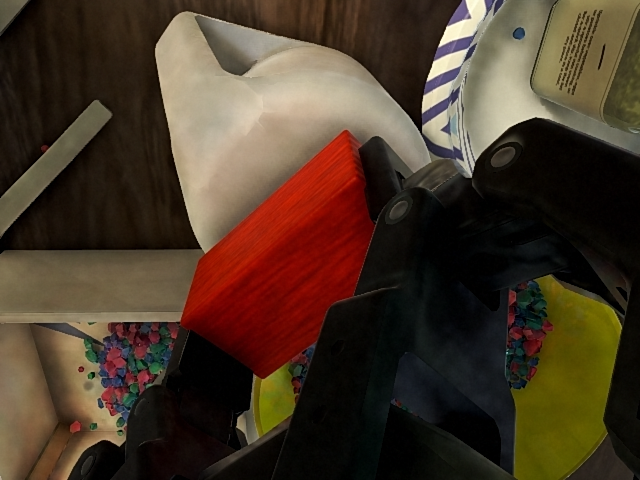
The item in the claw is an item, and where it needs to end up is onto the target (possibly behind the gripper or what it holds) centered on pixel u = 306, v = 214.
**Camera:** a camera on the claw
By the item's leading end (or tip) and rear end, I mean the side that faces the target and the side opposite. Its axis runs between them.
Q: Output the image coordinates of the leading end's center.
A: [302, 230]
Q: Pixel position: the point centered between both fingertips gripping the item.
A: [301, 230]
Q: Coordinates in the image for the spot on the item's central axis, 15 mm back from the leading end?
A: [303, 259]
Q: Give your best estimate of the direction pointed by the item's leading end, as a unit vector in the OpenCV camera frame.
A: [-0.03, -0.53, 0.84]
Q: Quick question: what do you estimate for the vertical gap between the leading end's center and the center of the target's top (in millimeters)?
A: 4.8
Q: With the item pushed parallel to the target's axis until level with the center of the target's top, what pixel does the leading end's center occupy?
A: [302, 223]
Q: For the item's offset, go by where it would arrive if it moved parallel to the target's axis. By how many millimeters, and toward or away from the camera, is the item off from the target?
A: 3.0 mm away from the camera.
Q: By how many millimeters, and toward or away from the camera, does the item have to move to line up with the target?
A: 3.0 mm toward the camera.
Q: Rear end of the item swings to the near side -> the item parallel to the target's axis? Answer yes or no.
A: Yes
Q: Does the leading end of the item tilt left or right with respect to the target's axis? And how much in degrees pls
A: 1 degree left
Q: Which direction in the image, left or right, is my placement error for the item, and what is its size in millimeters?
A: Left, 1.1 mm
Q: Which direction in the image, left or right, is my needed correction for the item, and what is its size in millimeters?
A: Right, 1.1 mm
